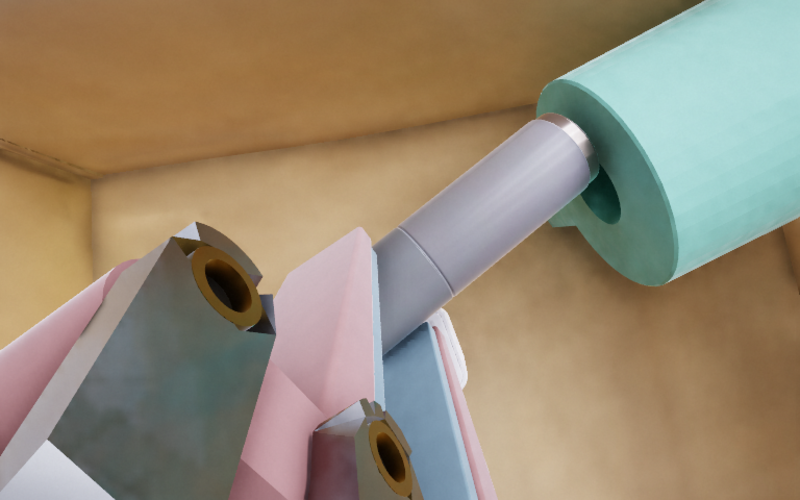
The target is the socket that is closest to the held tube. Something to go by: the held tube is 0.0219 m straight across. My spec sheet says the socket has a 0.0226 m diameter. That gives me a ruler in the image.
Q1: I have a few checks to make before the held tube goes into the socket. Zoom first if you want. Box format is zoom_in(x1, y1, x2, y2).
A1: zoom_in(300, 0, 760, 460)
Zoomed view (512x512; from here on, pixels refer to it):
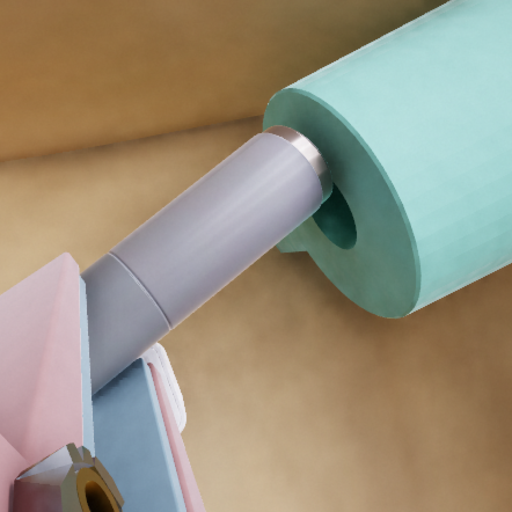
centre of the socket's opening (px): [327, 208]
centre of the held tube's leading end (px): [296, 164]
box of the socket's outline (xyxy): [300, 166, 356, 249]
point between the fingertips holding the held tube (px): [76, 348]
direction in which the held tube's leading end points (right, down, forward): [0.78, -0.62, 0.10]
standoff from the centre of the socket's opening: 4.8 mm
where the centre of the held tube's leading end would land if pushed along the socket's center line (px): [315, 154]
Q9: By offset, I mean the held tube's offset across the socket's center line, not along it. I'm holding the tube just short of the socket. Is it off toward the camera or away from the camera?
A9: It's off toward the camera.
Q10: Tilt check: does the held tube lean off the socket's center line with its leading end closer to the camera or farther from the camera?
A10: farther
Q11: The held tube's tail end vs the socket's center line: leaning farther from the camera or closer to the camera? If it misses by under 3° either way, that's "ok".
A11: closer
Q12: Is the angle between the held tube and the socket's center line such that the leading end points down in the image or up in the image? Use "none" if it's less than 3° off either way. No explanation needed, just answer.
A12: up
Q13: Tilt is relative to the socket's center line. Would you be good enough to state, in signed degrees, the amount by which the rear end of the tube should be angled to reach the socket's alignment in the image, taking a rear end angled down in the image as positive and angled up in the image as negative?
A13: -11°
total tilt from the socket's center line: 14°
